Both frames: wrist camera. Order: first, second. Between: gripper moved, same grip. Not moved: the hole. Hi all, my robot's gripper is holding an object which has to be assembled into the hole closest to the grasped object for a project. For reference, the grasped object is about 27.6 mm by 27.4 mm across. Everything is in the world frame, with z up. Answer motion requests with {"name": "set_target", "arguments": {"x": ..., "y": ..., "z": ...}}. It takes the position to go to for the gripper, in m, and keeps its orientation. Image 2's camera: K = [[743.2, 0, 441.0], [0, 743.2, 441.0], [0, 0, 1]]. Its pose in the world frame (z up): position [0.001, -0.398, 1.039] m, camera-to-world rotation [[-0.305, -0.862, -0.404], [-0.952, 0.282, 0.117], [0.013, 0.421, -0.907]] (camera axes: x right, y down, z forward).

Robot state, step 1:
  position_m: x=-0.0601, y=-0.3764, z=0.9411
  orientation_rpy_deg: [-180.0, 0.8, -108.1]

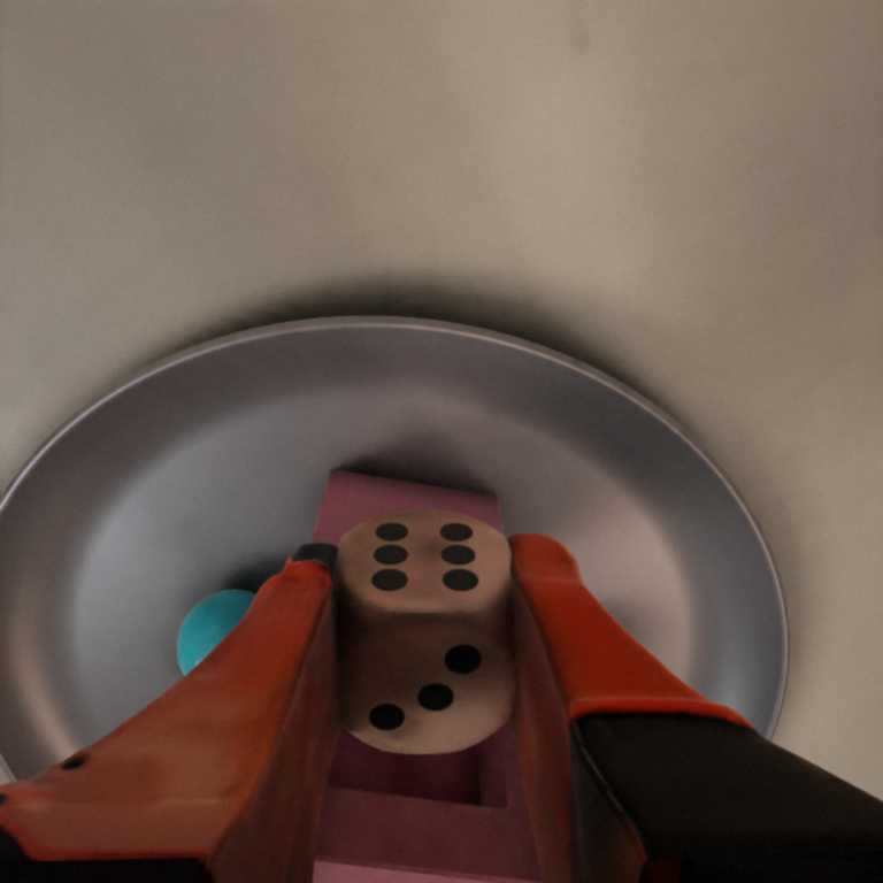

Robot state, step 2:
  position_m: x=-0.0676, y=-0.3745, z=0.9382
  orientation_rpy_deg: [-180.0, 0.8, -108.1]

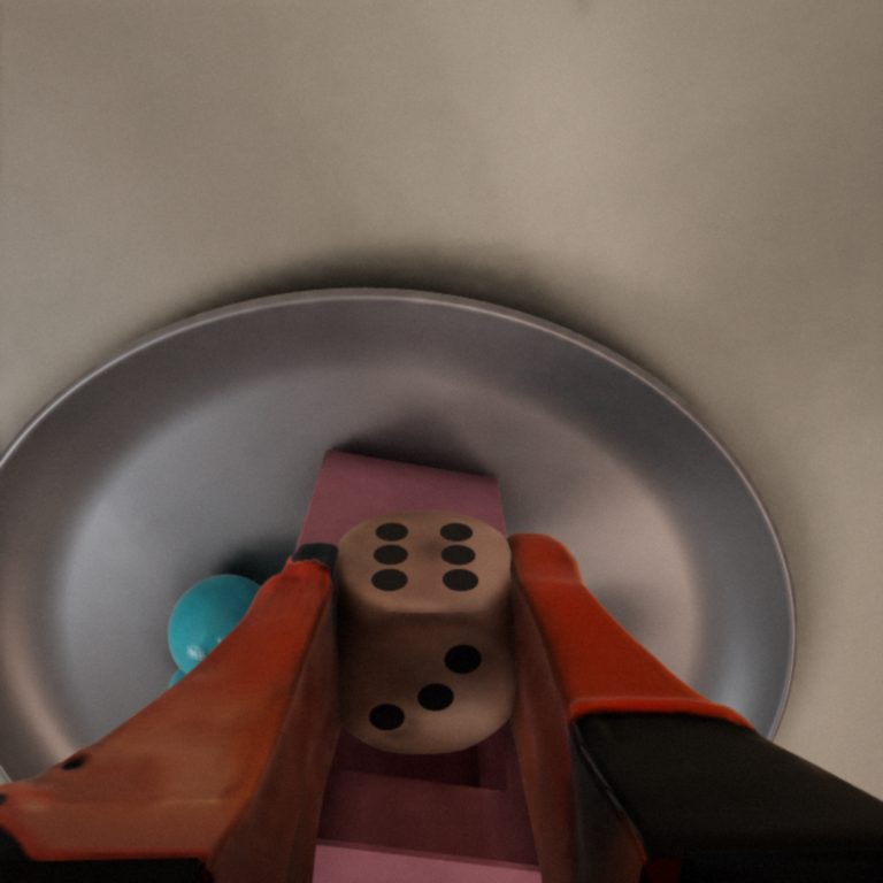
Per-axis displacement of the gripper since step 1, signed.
x=-0.0075, y=0.0019, z=-0.0029
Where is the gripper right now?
x=-0.0676, y=-0.3745, z=0.9382
